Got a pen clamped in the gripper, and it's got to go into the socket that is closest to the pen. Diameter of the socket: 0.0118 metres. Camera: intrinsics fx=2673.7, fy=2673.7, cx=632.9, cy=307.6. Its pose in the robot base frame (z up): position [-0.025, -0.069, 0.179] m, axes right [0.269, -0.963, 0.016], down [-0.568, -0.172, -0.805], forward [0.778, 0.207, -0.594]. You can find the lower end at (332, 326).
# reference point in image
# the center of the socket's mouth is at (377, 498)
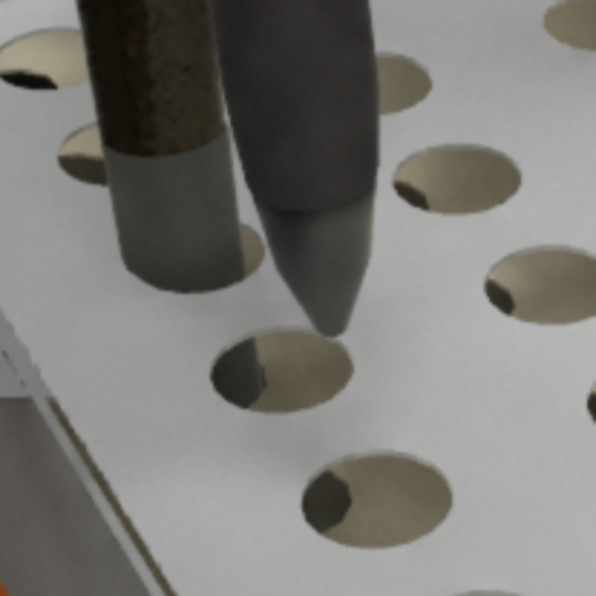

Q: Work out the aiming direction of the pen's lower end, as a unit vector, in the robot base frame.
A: [0.09, -0.01, -1.00]
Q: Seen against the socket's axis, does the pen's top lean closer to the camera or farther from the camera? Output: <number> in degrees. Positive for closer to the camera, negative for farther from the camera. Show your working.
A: If it were straight, the pen would be seen about 53° from end-on
It's seen about 49° from end-on
Its top leans 53 - 49 = 4° closer to the camera, so its lower end points farther from the camera
Answer: 4
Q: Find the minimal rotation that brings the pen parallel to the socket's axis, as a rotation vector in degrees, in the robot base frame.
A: [1, 5, 0]
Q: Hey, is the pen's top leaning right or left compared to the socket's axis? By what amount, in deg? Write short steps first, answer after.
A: Lower end at (332, 326)
20 mm back along its center line: (304, 112)
If it were straight, that would be at (317, 98)
The difference has a component of 13.8 px left
At about 14.39 px/mm, that's 13.8 / 14.39 = 1.0 mm
Its top leans asin(1.0 / 20) = 3° that way, so its lower end points right
Answer: 3° left
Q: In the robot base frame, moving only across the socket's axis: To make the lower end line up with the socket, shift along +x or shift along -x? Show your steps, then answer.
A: Move right ≈ 2.6 mm, along [0.38, -0.92, 0.00]
Move farther from the camera ≈ -0.2 mm, along [0.92, 0.38, 0.00]
x: 2.6 × 0.38 + -0.2 × 0.92 = 0.8 mm
Answer: +x
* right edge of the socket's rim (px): (453, 493)
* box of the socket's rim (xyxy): [301, 450, 452, 548]
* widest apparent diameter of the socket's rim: 152 px
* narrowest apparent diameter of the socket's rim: 98 px
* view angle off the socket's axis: 50°
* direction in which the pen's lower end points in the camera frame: [0.02, 0.75, 0.66]
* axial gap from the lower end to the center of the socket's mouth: 16.9 mm
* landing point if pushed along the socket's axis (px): (343, 499)
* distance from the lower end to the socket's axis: 2.7 mm
